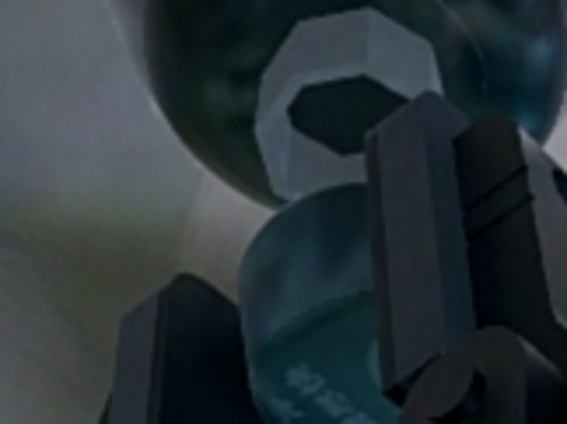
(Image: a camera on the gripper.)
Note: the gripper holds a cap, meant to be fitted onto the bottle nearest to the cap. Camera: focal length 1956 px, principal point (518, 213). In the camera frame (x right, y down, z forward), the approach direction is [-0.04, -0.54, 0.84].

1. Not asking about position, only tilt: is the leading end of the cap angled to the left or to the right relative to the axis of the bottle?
Left

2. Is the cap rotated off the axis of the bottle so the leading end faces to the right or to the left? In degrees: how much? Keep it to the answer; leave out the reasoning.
8° left

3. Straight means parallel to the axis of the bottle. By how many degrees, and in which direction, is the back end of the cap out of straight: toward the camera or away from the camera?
8°, away from the camera

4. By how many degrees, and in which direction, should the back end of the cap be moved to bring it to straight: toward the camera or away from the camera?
8°, toward the camera

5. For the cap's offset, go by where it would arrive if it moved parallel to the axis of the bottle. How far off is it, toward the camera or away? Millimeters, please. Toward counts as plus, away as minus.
-2.9 mm

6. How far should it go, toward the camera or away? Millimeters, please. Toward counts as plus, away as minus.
+2.9 mm

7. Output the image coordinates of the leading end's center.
(365, 271)

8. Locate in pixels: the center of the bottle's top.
(351, 145)

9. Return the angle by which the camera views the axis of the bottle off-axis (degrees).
31

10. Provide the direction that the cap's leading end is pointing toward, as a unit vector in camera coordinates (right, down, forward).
[-0.17, -0.65, 0.74]

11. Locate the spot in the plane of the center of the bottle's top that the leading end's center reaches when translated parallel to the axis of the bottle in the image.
(370, 170)

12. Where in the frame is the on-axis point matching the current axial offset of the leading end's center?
(345, 244)
